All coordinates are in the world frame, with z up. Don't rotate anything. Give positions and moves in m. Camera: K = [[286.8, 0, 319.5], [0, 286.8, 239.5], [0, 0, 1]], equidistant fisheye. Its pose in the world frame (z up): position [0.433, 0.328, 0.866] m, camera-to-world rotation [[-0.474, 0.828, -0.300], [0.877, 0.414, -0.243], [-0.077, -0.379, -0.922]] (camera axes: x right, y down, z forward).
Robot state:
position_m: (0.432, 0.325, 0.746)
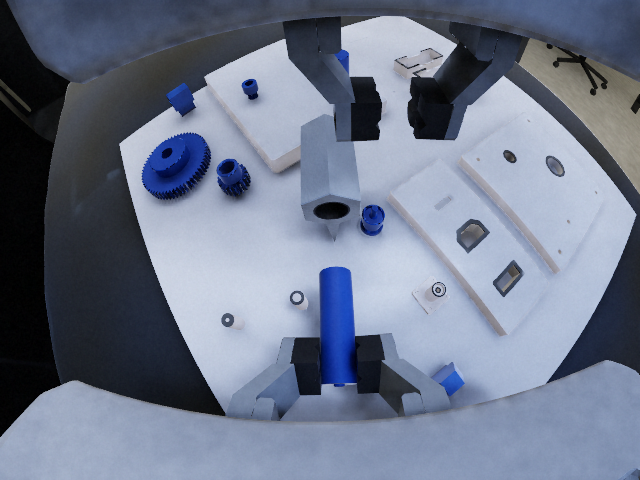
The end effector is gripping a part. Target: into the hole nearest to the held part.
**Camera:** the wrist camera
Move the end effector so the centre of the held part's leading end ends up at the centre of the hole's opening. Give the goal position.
(0.406, 0.310, 0.748)
